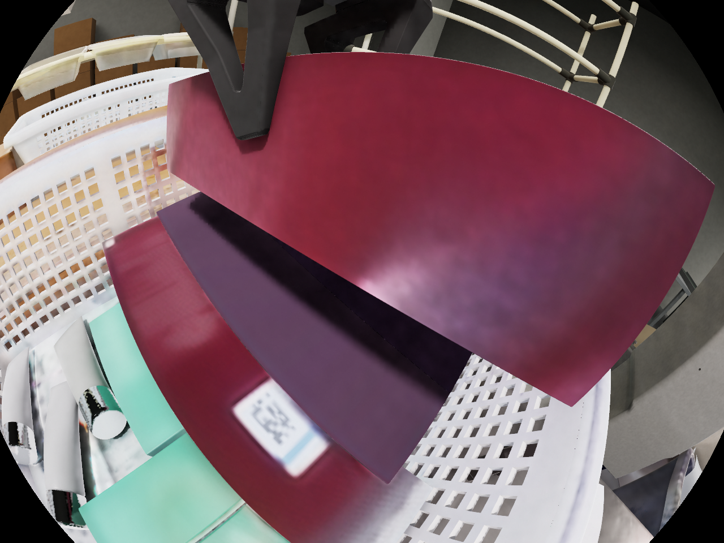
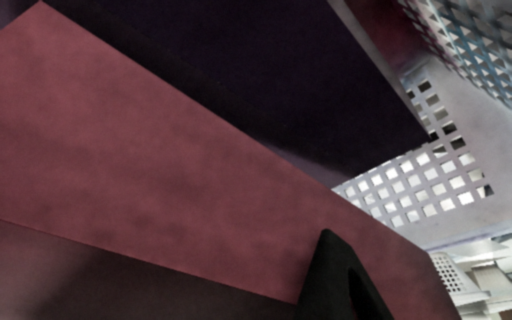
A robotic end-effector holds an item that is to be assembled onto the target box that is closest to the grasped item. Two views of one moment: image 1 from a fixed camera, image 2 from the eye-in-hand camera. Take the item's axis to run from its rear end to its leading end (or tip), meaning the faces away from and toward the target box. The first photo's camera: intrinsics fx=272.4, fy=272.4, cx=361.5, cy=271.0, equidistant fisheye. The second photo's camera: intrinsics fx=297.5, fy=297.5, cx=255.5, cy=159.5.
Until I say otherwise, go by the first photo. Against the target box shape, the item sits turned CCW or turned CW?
CCW

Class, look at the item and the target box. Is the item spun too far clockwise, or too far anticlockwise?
anticlockwise

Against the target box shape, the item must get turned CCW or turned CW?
CW

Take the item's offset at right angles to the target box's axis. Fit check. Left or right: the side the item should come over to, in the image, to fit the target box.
Left

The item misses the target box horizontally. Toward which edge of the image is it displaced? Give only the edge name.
right

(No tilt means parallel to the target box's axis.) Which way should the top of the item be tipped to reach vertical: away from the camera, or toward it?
toward

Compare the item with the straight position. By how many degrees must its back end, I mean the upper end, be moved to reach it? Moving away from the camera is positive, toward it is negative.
-12°

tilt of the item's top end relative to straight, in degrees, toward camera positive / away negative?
-12°
